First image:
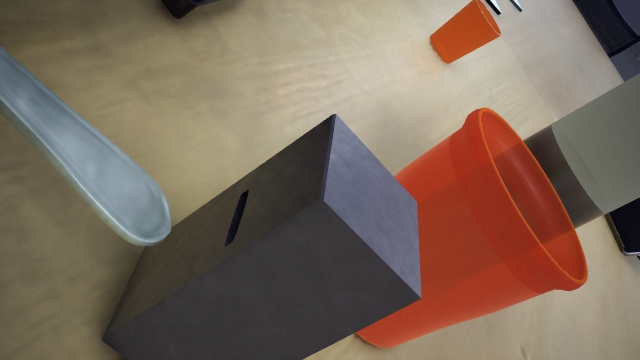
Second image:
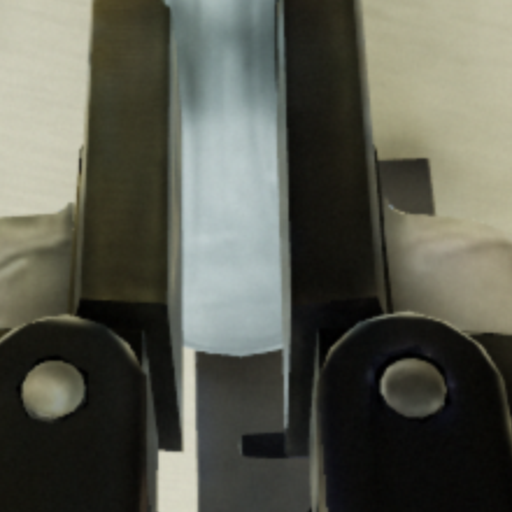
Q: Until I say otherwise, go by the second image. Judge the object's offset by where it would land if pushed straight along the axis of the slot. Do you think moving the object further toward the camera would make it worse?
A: No

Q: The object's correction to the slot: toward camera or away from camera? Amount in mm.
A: Toward camera, 10 mm.

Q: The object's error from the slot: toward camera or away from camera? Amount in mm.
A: Away from camera, 10 mm.

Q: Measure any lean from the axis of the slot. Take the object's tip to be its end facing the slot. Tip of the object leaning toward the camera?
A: No

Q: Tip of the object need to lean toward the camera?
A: Yes

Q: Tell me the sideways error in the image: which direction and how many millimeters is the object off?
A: Left, 10 mm

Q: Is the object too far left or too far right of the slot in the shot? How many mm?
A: Left, 10 mm
